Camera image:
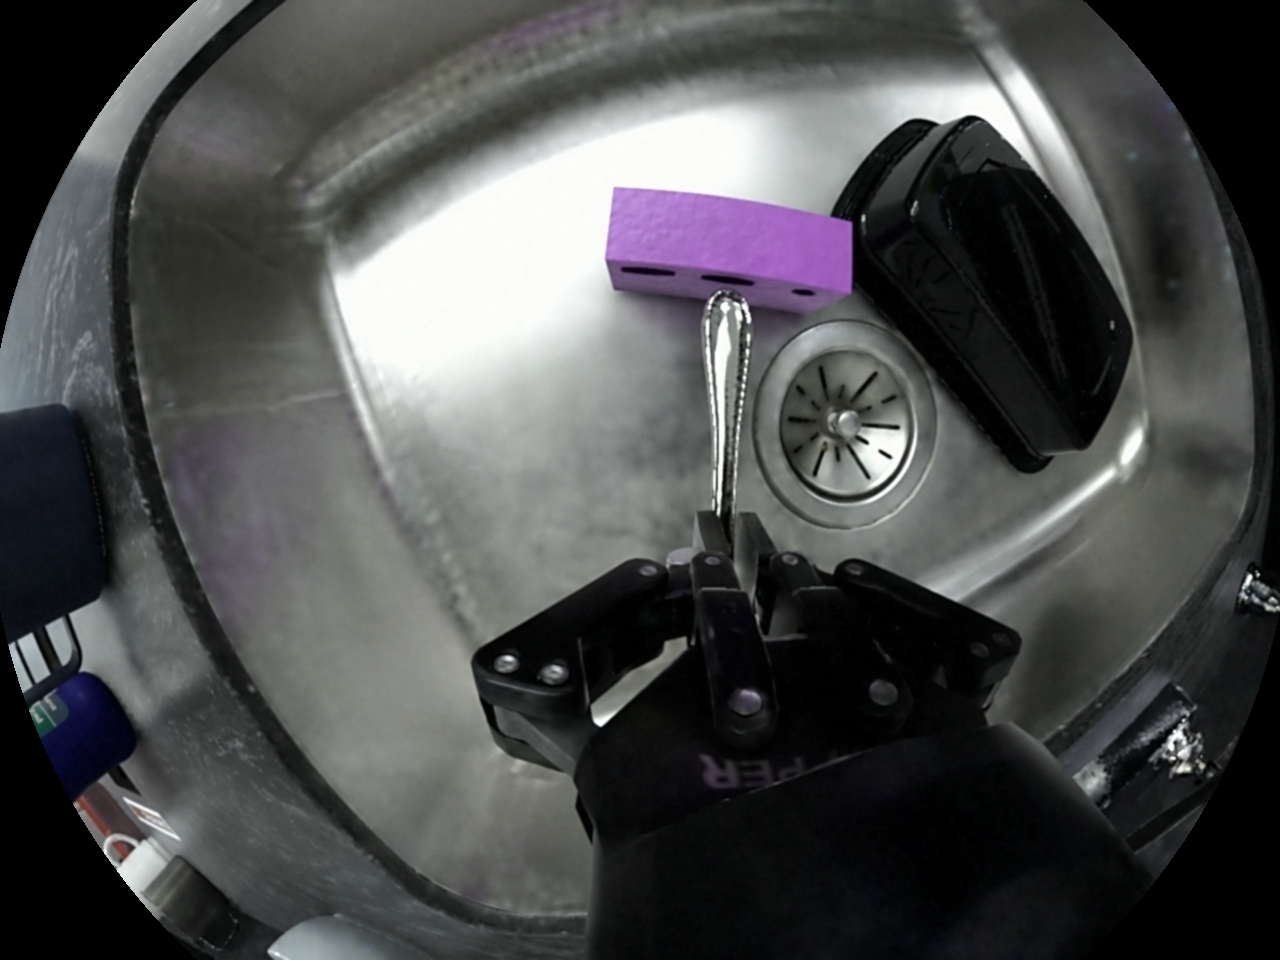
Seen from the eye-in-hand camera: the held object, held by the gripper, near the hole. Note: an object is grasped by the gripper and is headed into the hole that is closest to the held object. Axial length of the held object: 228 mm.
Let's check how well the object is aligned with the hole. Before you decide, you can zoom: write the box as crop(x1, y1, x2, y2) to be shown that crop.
crop(620, 230, 840, 450)
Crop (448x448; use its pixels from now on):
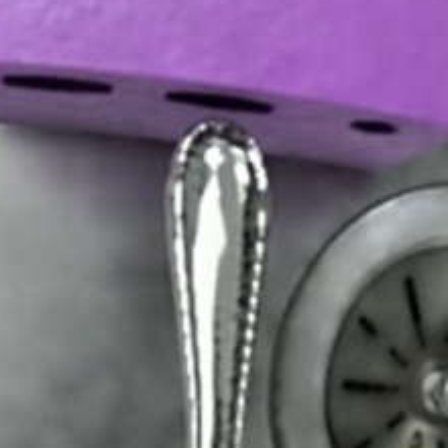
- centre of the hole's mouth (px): [220, 102]
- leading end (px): [217, 123]
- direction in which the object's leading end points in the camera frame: [0.04, -1.00, 0.00]
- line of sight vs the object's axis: 66°
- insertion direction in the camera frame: [0.09, -0.98, -0.19]
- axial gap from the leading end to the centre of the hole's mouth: 5 mm
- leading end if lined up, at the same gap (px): [218, 123]
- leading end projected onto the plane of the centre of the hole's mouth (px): [219, 102]
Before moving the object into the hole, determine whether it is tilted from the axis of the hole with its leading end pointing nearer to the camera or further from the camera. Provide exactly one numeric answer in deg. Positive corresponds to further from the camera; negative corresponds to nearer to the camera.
10
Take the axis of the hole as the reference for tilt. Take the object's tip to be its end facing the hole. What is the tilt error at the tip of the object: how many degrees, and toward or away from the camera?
10° away from the camera
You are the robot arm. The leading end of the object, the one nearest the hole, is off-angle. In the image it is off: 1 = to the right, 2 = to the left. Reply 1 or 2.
2
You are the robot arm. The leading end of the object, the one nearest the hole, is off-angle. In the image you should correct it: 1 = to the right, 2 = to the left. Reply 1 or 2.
1
